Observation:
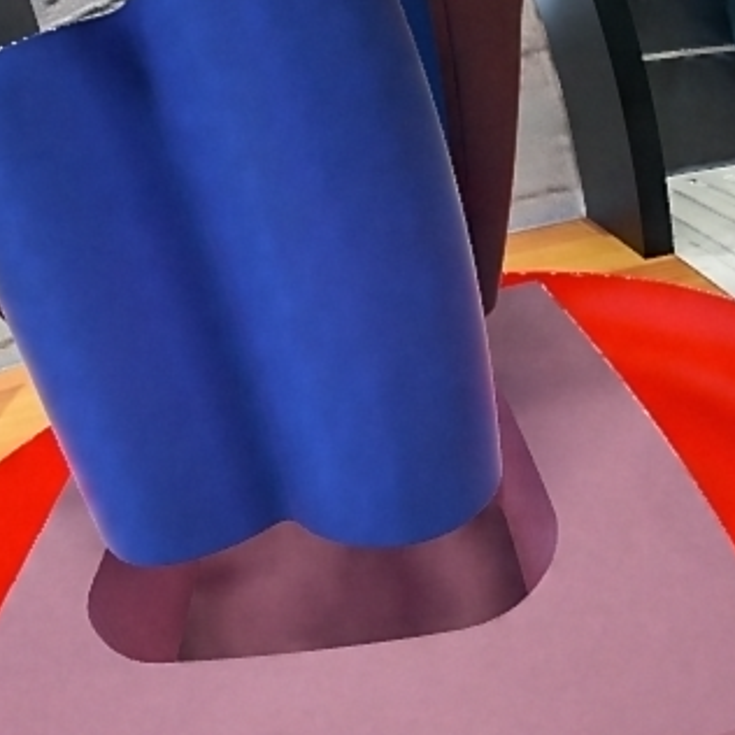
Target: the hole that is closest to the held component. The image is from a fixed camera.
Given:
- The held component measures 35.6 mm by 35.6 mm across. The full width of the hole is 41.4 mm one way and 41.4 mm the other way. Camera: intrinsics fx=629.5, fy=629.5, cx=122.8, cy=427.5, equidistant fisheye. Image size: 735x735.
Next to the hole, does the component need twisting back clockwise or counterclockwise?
counterclockwise
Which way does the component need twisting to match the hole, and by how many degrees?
Counterclockwise, 5°
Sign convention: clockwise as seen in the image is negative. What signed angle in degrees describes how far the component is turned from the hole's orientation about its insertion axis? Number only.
-5
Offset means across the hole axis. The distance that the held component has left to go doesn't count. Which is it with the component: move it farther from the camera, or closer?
Move it closer to the camera, 2.1 mm.
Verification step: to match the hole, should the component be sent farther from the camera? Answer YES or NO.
NO
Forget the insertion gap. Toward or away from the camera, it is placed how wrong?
Too far away from the camera
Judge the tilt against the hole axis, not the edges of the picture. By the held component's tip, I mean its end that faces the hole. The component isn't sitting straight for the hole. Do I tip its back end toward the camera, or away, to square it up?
Toward
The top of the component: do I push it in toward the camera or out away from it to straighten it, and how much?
In toward the camera, 6 degrees
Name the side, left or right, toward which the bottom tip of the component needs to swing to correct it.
right
